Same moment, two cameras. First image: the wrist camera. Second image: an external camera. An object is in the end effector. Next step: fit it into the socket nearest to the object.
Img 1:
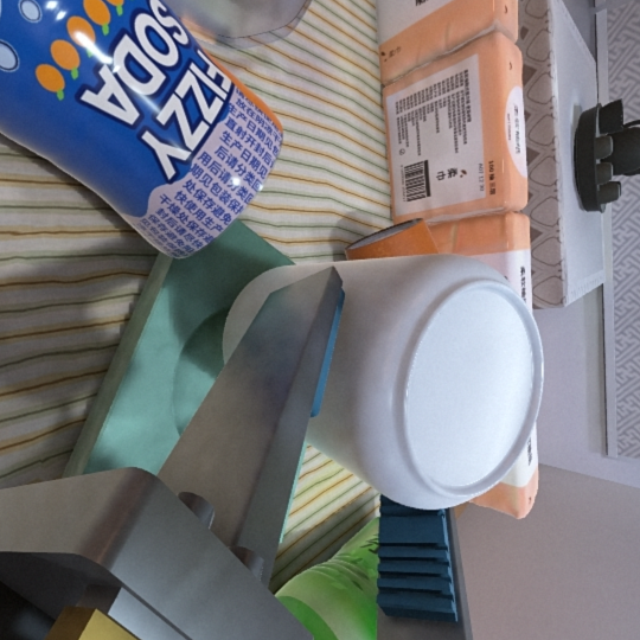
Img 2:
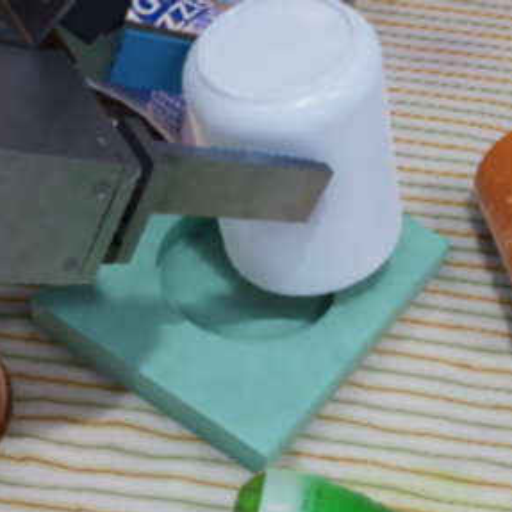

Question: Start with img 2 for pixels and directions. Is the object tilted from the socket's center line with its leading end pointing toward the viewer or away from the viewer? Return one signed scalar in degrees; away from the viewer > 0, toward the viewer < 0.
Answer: 3

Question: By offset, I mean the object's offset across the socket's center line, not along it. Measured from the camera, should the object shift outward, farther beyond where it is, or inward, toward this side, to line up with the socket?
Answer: Inward

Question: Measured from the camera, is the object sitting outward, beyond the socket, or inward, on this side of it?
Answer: Outward

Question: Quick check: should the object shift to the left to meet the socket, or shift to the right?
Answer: It should shift to the left.

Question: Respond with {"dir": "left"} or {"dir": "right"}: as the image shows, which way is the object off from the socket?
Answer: {"dir": "right"}

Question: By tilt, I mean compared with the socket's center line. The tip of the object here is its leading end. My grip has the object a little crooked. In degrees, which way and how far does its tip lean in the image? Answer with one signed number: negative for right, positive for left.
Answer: -16°

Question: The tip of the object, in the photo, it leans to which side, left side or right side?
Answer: right

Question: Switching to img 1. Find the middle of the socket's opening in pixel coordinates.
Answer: (244, 383)

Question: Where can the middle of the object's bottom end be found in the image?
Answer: (292, 340)

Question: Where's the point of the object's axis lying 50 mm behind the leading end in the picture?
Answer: (359, 358)

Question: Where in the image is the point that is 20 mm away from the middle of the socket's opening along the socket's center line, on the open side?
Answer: (272, 390)

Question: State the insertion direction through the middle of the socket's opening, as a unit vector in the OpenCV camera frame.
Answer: [-0.67, 0.00, 0.74]

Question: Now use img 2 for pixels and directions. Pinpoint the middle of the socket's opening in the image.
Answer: (248, 267)

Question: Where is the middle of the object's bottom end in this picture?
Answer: (312, 227)

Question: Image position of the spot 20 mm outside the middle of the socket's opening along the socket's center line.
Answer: (253, 235)

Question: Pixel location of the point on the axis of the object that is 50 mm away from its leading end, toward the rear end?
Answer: (295, 140)

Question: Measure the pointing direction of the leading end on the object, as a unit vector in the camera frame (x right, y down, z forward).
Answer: [0.19, 0.58, 0.79]

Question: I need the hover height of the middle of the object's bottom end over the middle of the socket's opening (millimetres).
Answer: 10.8 mm

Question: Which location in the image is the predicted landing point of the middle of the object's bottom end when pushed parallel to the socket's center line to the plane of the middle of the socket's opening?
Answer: (308, 244)

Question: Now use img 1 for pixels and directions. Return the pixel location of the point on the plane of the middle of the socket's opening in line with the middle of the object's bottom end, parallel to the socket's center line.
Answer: (277, 339)

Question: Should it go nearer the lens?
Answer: Yes

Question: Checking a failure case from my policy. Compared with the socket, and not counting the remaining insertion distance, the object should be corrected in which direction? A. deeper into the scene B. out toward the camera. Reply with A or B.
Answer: B

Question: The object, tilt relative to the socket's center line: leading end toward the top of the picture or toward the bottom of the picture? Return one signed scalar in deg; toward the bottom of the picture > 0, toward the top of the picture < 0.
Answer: -7

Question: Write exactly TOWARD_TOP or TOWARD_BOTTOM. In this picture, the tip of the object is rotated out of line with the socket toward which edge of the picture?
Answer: TOWARD_TOP
